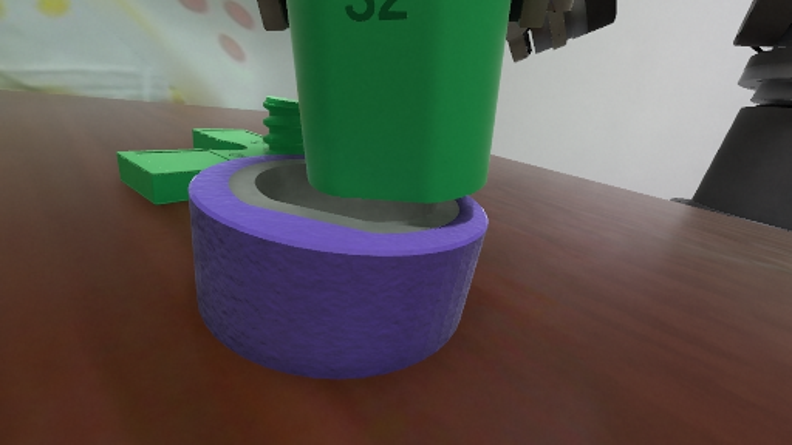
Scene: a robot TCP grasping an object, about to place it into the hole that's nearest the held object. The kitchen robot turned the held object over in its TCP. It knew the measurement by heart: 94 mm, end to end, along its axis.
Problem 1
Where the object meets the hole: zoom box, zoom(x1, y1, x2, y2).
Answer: zoom(180, 0, 610, 430)
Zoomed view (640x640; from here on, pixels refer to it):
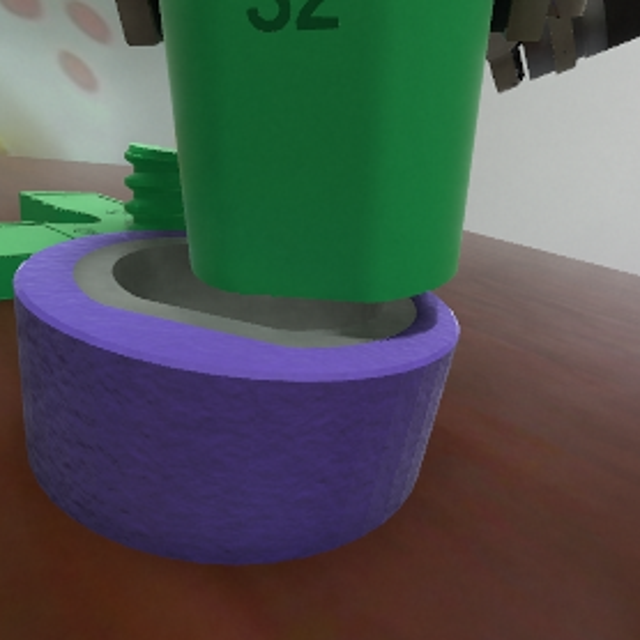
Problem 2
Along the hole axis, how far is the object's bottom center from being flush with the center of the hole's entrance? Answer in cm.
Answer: 0.6 cm
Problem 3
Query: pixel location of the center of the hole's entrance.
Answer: [255, 277]
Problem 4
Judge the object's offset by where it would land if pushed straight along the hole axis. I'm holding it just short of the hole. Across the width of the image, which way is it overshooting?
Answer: To the right.
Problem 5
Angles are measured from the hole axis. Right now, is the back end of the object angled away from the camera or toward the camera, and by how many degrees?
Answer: Toward the camera, 3 degrees
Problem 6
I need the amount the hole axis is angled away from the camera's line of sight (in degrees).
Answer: 74°
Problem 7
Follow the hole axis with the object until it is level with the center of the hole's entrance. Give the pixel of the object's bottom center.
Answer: [318, 289]
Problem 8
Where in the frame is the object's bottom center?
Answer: [324, 256]
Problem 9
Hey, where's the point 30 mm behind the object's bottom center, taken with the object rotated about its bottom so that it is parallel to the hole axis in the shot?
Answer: [360, 45]
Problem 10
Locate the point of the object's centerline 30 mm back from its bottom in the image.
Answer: [325, 40]
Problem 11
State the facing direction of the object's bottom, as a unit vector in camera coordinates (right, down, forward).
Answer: [0.00, 0.90, 0.43]
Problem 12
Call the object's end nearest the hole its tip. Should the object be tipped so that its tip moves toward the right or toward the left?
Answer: Its tip should move toward the left.
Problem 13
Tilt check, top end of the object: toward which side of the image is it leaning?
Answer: Left
